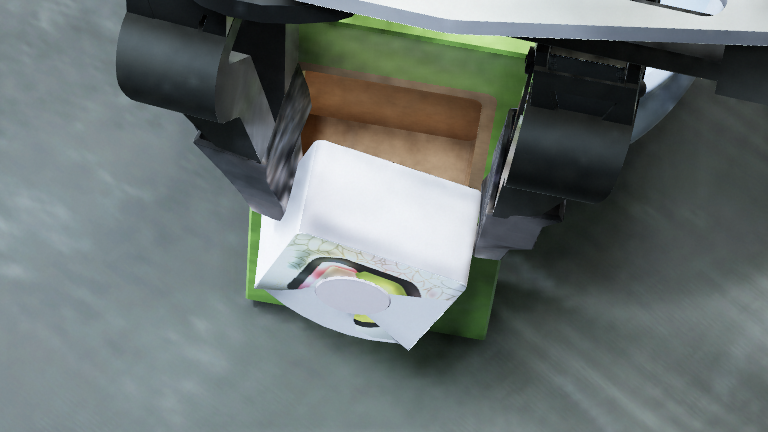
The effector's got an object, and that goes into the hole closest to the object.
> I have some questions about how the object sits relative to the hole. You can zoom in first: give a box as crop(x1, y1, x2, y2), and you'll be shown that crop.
crop(140, 10, 520, 390)
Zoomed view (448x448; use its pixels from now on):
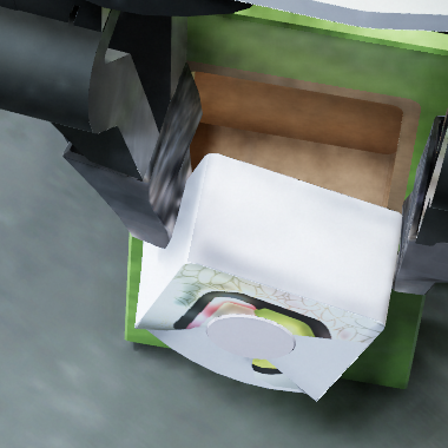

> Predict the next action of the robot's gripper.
Turn the object 16 degrees counterclockwise, as seen from its rear end. Then guide it straight in.

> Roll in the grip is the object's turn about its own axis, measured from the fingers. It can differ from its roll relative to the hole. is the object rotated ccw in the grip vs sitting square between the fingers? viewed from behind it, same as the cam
no
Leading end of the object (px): [271, 226]
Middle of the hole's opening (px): [288, 146]
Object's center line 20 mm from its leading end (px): [252, 325]
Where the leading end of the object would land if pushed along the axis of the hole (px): [287, 146]
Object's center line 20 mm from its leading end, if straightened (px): [253, 325]
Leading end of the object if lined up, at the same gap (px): [273, 226]
